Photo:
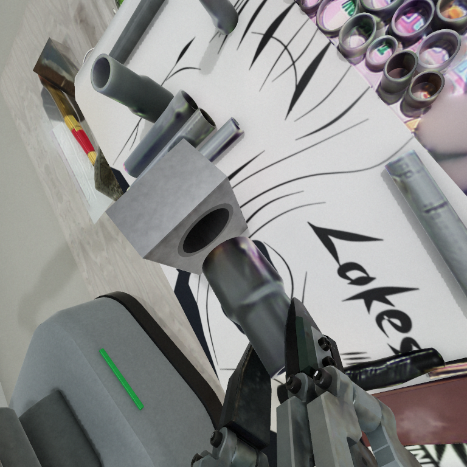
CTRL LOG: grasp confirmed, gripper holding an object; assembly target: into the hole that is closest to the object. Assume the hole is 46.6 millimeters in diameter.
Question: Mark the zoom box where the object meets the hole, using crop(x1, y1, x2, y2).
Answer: crop(120, 120, 360, 360)
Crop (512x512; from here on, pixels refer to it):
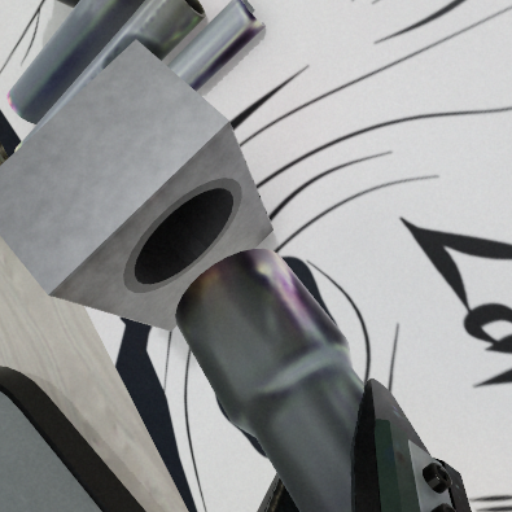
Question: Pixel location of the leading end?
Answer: (232, 295)
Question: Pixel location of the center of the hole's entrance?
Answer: (186, 238)
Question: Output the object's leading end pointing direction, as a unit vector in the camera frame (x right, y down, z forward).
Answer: [-0.49, -0.65, 0.58]
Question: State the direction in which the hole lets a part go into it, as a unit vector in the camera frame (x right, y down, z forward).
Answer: [-0.68, -0.66, 0.31]
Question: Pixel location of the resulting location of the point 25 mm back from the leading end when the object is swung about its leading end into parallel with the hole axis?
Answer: (283, 347)
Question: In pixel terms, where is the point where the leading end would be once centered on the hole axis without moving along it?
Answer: (237, 290)
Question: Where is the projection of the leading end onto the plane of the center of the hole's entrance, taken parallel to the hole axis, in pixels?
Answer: (181, 242)
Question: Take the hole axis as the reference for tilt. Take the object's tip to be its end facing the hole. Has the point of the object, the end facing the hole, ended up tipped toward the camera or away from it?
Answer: Away from it
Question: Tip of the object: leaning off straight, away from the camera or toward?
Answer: Away
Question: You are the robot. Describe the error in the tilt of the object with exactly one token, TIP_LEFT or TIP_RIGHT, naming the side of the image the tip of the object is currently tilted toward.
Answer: TIP_RIGHT
